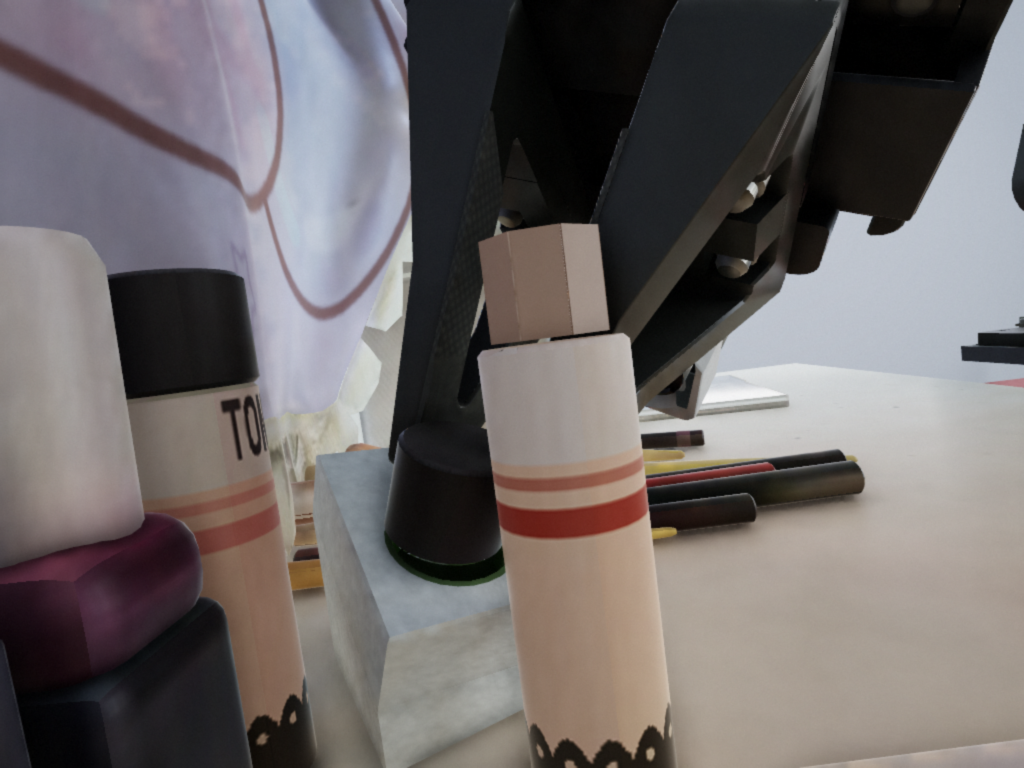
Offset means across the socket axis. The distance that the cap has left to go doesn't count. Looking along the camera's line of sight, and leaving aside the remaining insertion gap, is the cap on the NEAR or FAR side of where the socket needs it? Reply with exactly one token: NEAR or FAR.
NEAR

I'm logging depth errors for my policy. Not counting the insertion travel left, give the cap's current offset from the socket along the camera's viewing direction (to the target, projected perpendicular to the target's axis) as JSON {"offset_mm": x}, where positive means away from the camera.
{"offset_mm": -2}

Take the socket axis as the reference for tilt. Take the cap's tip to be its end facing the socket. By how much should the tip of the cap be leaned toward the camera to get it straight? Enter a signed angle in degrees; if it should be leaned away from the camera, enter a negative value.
-8.3°

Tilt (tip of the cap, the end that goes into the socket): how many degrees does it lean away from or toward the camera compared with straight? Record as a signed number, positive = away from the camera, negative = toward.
-8.3°

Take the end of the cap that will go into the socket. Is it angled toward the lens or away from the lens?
Toward the lens

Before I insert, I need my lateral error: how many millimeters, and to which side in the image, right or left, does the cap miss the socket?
2 mm, left

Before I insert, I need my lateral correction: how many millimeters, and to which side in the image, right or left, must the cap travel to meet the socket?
2 mm, right

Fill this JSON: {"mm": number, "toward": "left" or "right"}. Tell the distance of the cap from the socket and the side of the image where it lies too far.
{"mm": 2, "toward": "left"}
